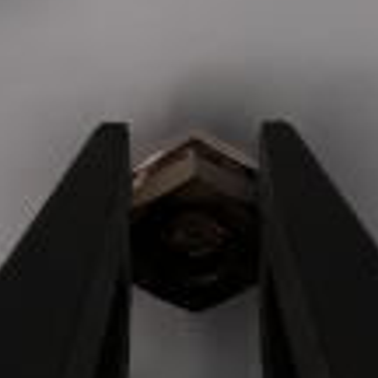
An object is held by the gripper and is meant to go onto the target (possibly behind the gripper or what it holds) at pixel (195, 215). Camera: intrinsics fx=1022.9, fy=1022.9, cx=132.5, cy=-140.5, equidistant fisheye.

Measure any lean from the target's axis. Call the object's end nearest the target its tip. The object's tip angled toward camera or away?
toward

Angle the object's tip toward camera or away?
away

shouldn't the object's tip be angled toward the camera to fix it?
no
